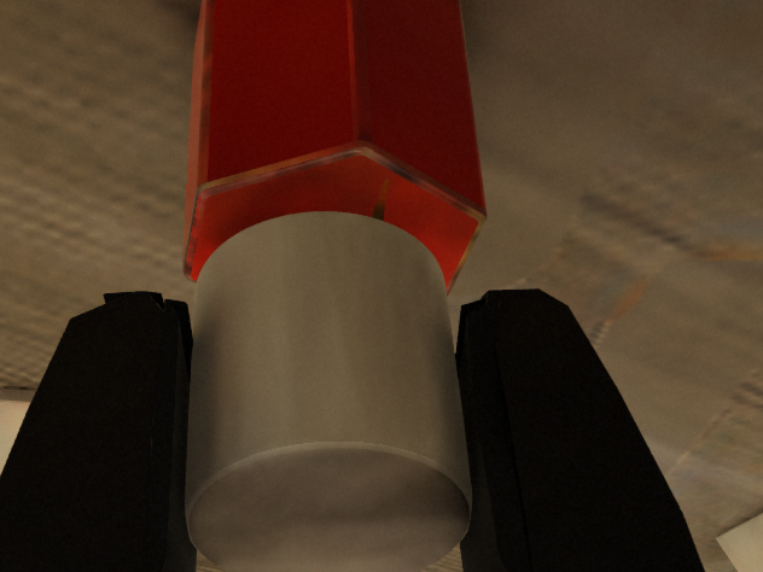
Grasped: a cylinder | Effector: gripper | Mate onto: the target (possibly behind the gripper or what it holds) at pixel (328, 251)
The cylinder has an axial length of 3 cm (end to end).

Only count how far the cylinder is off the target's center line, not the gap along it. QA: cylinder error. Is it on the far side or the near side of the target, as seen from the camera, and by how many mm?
Near side, 9.0 mm
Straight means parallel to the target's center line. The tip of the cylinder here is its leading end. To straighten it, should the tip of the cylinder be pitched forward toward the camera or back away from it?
The tip should be pitched forward toward the camera.
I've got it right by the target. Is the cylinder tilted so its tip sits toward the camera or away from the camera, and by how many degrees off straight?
Tip away from the camera, 8°
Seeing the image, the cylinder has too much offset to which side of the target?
The left
